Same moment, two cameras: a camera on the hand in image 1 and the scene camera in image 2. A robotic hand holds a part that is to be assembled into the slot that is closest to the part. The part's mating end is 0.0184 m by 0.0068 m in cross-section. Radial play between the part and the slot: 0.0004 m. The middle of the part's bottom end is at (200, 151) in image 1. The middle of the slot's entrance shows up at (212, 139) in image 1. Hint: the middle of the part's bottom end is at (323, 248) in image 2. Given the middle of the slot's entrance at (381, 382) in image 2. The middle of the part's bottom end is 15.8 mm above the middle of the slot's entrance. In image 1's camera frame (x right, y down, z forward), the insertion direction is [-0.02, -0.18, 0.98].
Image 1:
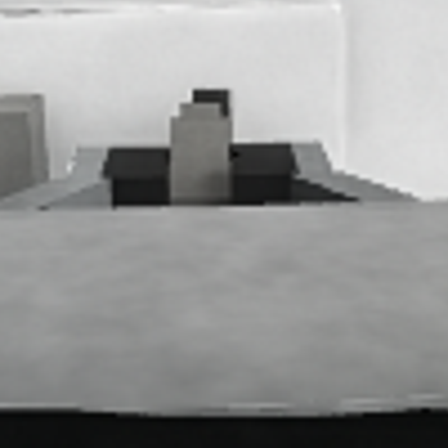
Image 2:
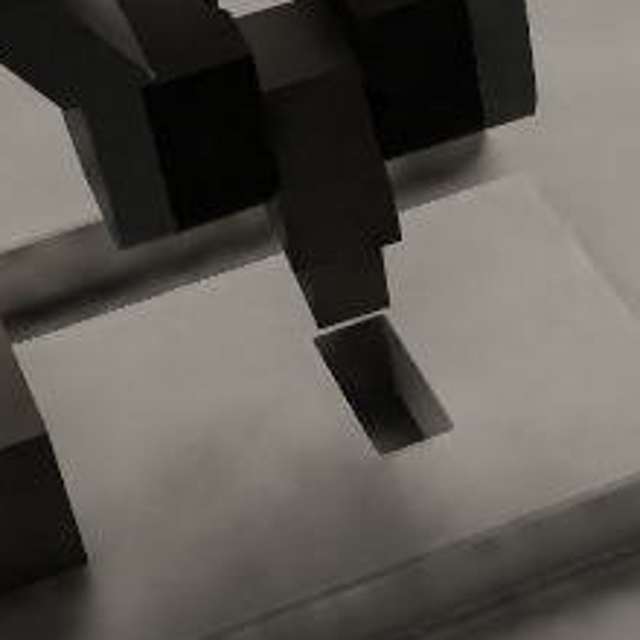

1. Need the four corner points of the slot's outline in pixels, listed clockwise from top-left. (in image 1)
(190, 89), (230, 87), (233, 187), (194, 188)
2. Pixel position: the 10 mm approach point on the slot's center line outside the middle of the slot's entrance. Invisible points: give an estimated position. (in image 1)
(213, 152)
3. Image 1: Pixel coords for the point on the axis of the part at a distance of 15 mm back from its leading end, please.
(200, 192)
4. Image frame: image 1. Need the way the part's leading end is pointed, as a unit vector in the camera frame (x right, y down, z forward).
[-0.01, -0.35, 0.94]
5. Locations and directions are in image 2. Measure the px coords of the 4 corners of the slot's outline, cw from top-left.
(310, 338), (383, 312), (455, 428), (378, 456)
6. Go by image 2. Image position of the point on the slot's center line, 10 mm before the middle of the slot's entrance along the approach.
(364, 300)
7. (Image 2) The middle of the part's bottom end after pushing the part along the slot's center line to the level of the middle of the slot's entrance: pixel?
(351, 379)
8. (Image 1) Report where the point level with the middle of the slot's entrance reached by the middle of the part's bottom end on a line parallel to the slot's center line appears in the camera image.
(199, 130)
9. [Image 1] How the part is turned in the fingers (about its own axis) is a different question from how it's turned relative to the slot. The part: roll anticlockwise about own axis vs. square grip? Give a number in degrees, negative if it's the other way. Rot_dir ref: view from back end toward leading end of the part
-2
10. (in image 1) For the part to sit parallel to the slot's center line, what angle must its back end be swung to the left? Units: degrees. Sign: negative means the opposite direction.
0
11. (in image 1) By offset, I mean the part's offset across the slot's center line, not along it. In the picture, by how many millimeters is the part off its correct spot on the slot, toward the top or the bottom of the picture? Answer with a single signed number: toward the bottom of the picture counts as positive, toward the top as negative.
-1.7 mm
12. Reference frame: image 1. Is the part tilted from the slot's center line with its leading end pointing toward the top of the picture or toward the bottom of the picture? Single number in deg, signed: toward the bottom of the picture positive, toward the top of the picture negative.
-10
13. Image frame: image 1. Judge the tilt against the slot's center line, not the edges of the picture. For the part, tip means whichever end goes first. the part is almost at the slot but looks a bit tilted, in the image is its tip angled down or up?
its tip is angled up.
